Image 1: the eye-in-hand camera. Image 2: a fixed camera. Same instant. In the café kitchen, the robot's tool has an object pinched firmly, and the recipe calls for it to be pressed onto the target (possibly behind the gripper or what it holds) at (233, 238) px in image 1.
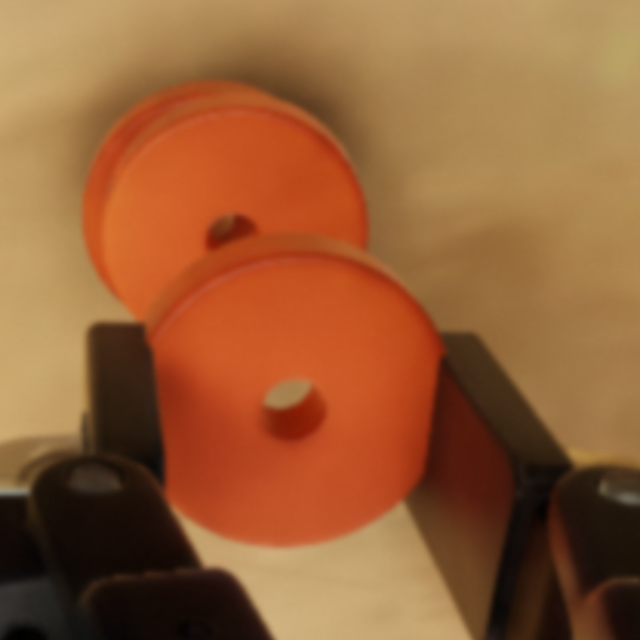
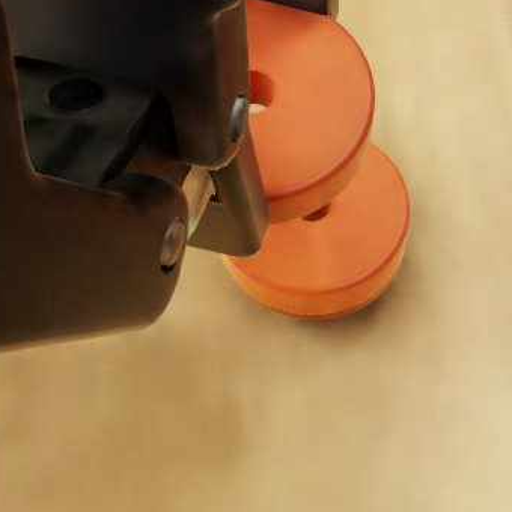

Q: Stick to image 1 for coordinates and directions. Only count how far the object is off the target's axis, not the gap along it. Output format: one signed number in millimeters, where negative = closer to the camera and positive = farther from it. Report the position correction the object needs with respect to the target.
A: -8.2

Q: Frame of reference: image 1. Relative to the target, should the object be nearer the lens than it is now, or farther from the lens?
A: Nearer

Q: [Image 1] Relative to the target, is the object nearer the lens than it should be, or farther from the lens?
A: Farther

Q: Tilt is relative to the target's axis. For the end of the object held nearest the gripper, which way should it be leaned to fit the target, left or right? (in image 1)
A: left

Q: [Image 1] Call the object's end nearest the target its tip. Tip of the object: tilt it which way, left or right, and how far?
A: 5° to the right

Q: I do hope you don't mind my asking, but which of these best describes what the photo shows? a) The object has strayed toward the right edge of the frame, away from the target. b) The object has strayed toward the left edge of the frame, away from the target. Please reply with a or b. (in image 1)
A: a

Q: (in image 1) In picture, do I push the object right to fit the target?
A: No

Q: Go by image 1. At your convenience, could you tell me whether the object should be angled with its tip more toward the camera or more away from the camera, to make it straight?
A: Toward

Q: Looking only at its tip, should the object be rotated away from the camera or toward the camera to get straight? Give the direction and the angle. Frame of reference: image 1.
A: Toward the camera, 2°

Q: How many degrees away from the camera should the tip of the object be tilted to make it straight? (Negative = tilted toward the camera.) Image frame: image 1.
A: -2°
